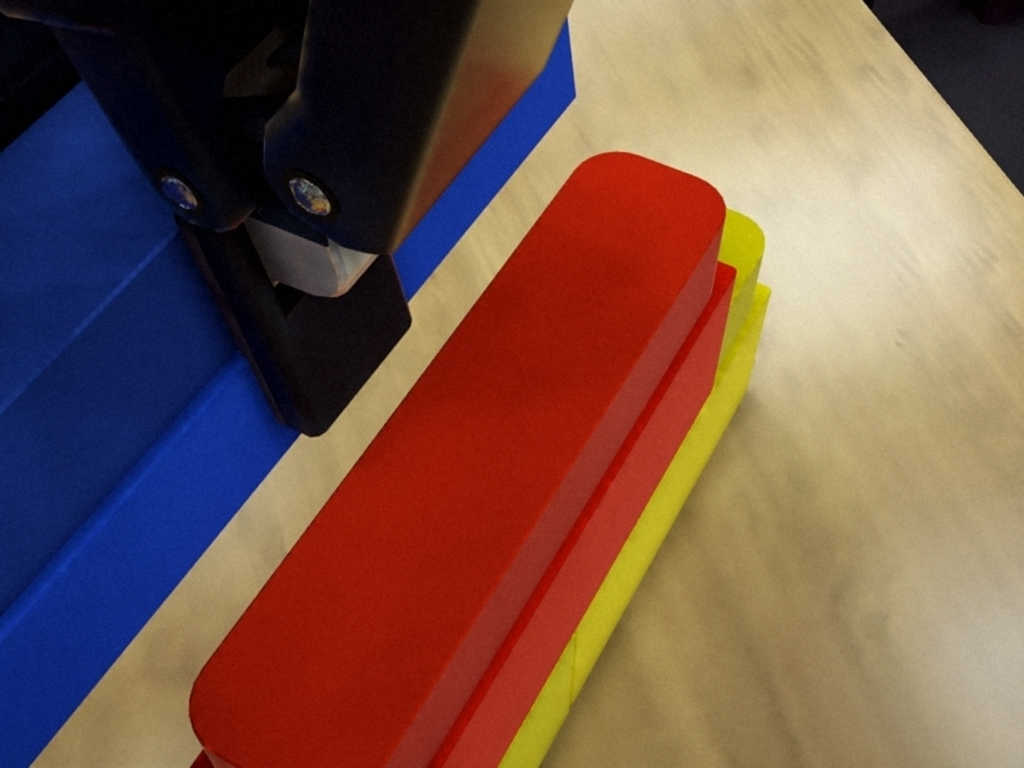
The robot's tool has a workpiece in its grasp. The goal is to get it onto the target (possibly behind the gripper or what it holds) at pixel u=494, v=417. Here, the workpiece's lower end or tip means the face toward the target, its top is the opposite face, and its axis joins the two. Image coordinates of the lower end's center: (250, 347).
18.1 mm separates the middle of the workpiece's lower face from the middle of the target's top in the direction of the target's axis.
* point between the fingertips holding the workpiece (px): (238, 317)
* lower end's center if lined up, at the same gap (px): (491, 342)
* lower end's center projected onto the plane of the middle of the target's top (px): (271, 422)
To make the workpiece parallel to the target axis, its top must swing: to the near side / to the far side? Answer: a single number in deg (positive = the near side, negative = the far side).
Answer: 2
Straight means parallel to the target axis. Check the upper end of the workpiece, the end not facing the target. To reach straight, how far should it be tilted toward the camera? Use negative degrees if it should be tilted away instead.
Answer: 2°
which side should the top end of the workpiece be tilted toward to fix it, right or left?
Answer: right
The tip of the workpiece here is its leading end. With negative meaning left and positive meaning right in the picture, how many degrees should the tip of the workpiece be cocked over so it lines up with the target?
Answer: -7°
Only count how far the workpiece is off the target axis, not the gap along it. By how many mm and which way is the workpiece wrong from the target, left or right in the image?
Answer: 33 mm left
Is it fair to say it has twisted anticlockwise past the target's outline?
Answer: No
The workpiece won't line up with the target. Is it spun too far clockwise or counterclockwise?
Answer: It's spun 3° too far clockwise.
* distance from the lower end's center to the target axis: 33 mm
